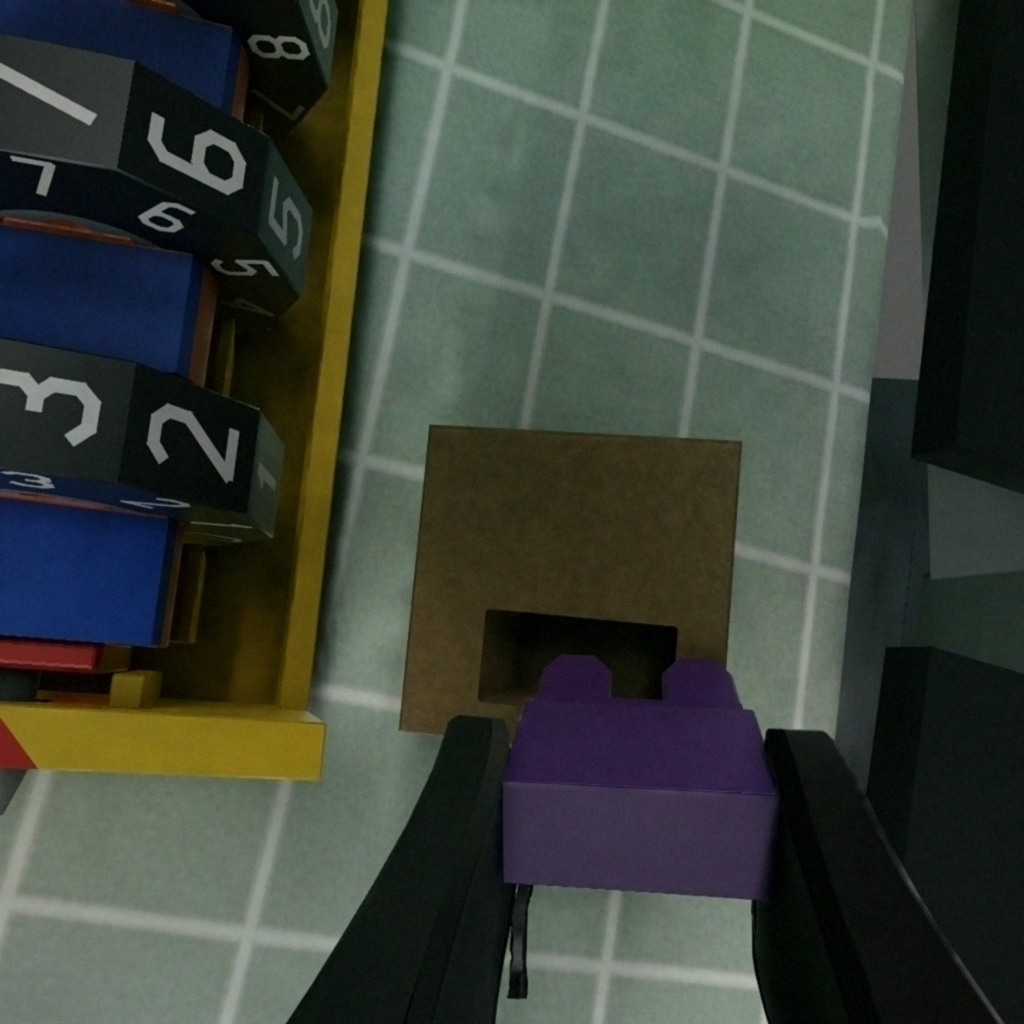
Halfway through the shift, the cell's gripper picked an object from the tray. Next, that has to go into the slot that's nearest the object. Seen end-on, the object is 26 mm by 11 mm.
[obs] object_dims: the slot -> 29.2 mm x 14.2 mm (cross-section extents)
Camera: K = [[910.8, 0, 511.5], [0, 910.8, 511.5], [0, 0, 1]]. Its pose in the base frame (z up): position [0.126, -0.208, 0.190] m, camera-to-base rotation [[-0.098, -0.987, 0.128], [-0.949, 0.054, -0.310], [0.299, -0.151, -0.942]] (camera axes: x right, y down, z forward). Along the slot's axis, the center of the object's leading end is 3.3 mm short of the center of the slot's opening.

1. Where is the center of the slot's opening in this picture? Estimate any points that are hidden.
(575, 664)
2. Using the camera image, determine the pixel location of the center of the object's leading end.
(636, 668)
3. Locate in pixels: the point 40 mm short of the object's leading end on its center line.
(637, 804)
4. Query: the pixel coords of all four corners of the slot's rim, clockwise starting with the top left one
(486, 608), (678, 626), (670, 724), (477, 701)
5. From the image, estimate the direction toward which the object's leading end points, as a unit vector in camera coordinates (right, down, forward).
[0.13, -0.18, 0.98]
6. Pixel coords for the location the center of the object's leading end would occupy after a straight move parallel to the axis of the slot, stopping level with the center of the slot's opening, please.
(638, 667)
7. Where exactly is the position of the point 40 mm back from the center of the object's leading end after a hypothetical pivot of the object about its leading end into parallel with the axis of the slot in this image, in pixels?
(608, 692)
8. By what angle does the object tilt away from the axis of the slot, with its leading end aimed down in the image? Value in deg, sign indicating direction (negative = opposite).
-16
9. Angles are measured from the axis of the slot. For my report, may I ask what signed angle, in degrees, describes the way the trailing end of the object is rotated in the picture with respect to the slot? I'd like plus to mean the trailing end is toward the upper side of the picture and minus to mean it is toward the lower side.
-16°
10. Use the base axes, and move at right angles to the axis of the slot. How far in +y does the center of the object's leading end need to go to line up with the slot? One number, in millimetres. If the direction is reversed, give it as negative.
8.0
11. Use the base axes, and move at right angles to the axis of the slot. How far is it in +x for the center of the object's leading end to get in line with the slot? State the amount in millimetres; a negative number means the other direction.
1.1
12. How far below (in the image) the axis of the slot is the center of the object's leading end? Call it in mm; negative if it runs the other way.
0.2
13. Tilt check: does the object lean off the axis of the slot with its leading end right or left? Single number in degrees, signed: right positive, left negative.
-4
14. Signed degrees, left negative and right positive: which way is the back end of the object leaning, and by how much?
+4°
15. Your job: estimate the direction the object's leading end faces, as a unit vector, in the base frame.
[0.29, -0.44, -0.85]
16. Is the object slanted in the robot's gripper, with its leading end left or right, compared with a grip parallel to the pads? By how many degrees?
0 deg
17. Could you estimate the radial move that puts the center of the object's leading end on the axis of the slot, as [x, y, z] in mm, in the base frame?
[1.1, 8.0, -4.5]
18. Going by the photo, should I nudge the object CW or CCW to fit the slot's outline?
Nudge it 3° CW.
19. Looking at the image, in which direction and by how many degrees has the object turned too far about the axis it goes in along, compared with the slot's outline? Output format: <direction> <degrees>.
counterclockwise 3
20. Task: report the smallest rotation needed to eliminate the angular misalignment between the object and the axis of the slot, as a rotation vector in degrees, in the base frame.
[-2, 14, -8]
